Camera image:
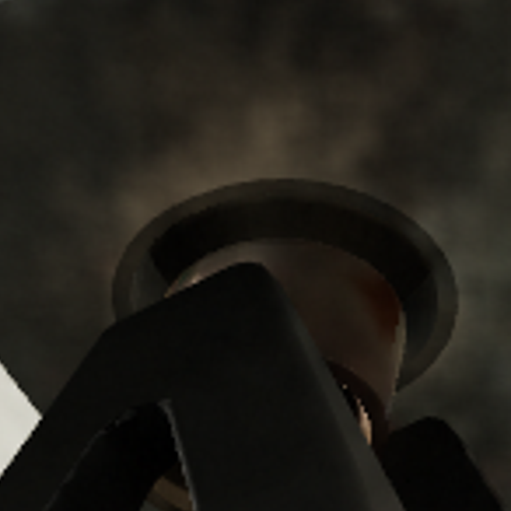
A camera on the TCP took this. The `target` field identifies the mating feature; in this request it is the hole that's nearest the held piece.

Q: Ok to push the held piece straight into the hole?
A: Not yet. Move the held piece 2 mm toward the camera. Then guide it straight in.

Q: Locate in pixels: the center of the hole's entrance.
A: (283, 304)

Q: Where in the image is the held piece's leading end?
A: (280, 323)

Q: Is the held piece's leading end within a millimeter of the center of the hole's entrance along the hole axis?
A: yes

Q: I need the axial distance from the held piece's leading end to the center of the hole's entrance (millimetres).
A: 1 mm

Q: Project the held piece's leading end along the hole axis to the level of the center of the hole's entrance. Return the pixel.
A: (281, 318)
